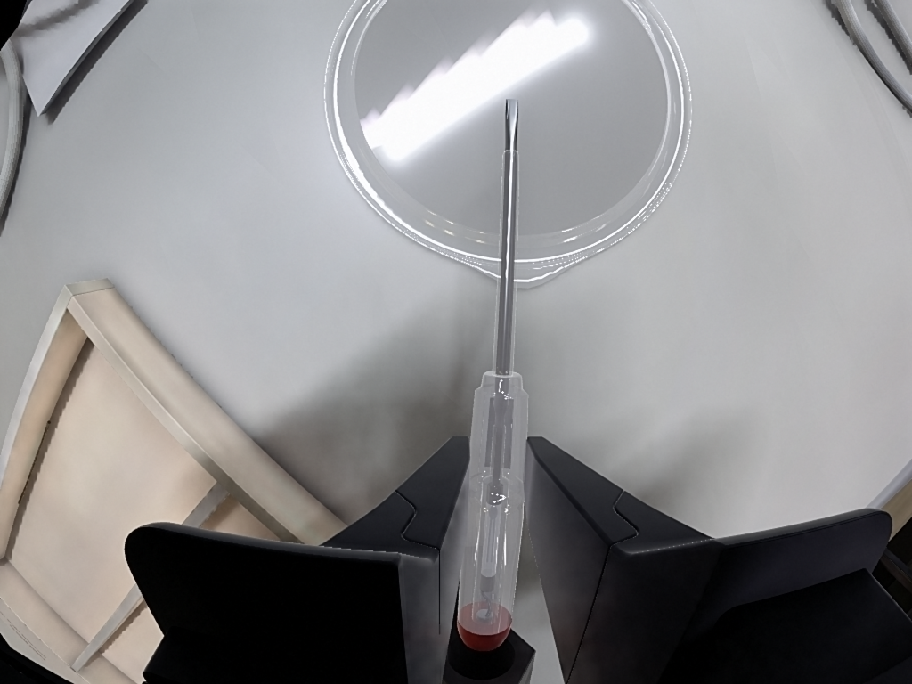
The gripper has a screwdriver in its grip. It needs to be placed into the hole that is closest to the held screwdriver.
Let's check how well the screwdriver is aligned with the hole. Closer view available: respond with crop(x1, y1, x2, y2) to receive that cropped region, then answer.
crop(350, 414, 620, 684)
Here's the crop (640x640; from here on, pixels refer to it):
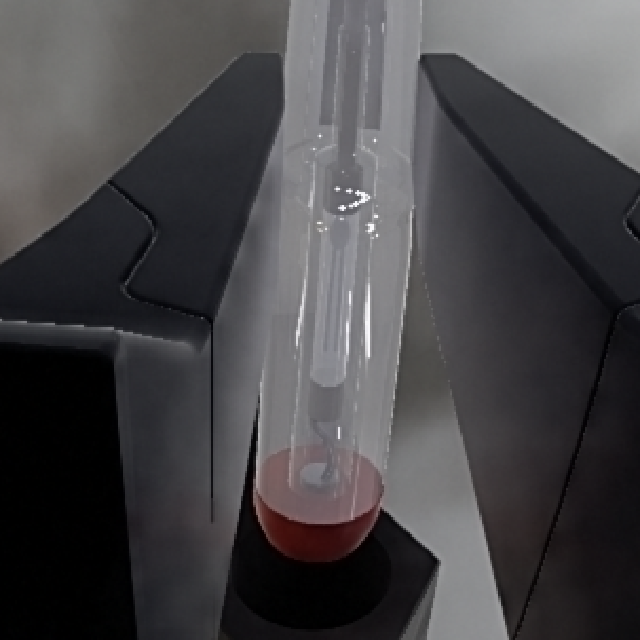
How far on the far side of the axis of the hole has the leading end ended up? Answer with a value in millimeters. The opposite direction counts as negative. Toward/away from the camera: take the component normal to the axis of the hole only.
0.5
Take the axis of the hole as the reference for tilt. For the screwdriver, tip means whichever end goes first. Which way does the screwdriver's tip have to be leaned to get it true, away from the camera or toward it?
Away
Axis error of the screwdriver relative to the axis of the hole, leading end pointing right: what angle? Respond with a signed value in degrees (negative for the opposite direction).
-1
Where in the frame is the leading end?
(314, 532)
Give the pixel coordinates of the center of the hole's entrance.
(310, 569)
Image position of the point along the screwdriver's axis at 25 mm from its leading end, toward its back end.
(328, 374)
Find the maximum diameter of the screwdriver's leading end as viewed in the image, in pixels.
103
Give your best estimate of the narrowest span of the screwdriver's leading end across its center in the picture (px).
67
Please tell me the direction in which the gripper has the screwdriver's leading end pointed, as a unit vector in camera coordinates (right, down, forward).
[-0.04, 0.99, 0.13]
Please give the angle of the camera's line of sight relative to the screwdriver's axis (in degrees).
46
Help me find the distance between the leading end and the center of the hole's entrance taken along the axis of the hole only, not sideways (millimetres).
6.9
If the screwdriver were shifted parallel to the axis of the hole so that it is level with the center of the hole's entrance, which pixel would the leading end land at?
(311, 566)
